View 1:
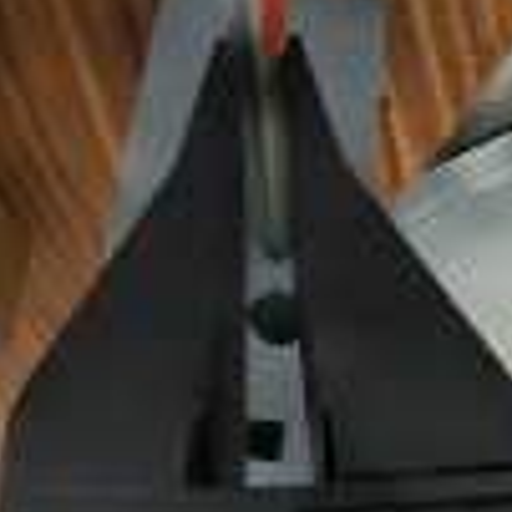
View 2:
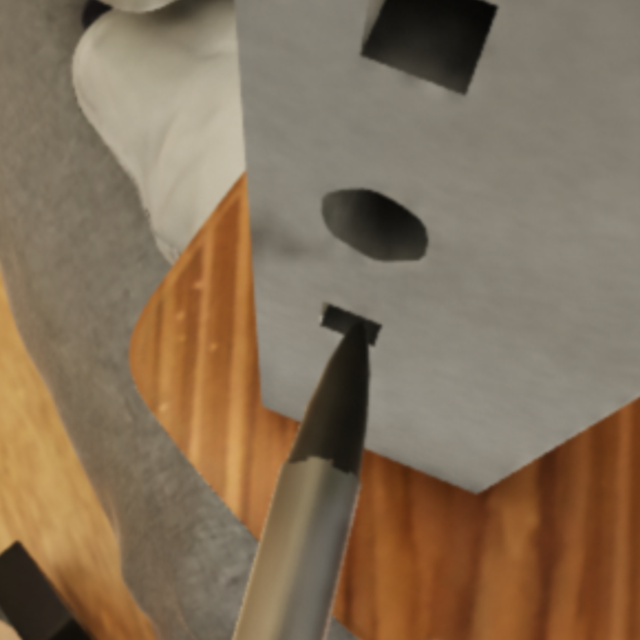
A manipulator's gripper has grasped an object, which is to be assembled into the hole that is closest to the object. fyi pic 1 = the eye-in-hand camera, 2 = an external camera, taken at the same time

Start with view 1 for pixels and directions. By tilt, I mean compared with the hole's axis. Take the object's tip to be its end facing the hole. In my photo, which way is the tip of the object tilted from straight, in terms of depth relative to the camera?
Away from the camera
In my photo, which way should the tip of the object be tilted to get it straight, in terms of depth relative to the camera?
Toward the camera
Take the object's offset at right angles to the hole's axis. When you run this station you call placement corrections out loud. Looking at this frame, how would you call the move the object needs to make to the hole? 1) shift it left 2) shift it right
2
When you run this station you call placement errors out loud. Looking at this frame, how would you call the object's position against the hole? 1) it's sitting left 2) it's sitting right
1
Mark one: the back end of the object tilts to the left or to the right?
left
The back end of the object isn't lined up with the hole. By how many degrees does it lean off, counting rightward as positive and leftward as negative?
-7°
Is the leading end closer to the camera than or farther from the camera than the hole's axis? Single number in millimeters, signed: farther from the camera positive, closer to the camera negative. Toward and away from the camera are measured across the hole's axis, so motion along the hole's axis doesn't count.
8.1
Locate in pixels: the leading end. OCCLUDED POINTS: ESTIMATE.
(278, 261)
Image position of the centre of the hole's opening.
(279, 317)
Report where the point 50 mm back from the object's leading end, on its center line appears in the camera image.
(267, 152)
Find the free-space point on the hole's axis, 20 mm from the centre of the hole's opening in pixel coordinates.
(293, 263)
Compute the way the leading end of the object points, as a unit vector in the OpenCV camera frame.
[0.01, 0.56, 0.83]
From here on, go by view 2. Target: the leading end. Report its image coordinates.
(359, 325)
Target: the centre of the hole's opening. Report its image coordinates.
(374, 227)
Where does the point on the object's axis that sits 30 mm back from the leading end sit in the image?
(293, 584)
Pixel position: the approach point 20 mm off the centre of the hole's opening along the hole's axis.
(297, 406)
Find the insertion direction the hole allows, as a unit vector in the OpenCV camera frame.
[0.38, -0.91, 0.16]
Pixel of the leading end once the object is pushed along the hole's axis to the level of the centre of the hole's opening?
(381, 272)
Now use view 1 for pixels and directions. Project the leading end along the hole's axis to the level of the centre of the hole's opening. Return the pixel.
(273, 279)
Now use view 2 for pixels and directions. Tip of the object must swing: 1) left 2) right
2
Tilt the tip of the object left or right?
Right
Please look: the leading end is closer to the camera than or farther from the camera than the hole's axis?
farther
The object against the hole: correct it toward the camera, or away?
toward the camera
